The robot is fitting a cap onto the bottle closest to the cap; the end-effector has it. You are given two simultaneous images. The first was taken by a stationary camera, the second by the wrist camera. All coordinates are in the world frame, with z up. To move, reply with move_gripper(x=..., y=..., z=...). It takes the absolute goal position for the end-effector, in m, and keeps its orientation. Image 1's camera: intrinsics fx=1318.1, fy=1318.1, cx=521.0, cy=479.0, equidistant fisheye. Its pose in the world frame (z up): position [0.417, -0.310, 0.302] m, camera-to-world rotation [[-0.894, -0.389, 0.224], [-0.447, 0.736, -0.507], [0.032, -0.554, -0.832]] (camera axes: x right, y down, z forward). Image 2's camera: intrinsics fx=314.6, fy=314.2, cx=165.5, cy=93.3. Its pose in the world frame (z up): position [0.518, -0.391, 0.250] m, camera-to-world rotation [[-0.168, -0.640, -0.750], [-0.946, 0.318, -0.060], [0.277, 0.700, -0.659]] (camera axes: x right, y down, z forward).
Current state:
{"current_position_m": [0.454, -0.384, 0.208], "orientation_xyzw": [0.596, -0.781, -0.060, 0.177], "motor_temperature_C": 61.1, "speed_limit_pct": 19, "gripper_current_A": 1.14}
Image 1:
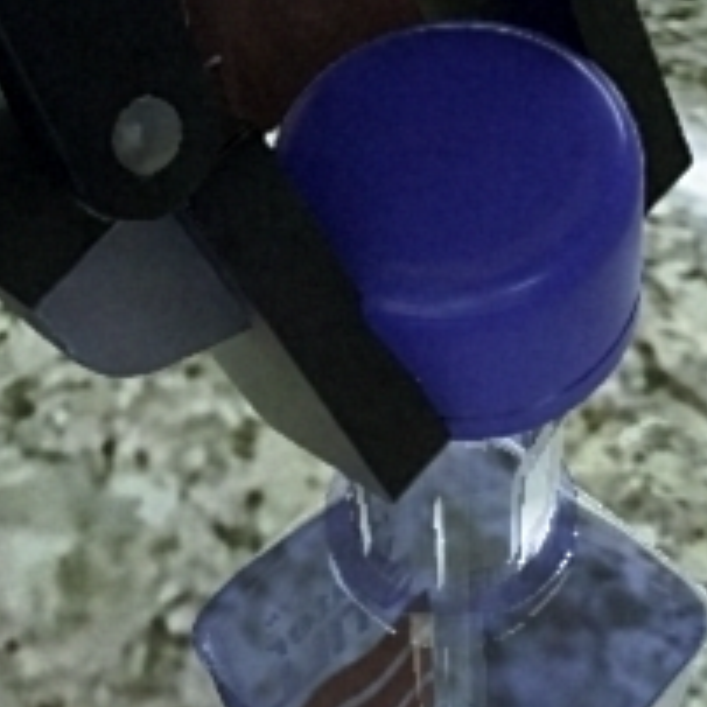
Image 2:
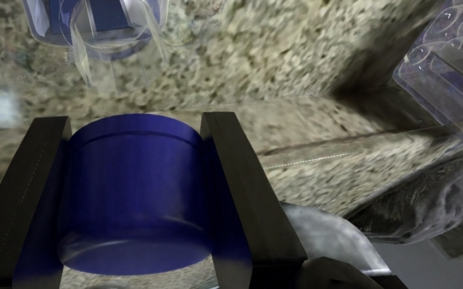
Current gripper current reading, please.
1.14 A
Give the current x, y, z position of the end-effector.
[0.454, -0.384, 0.208]
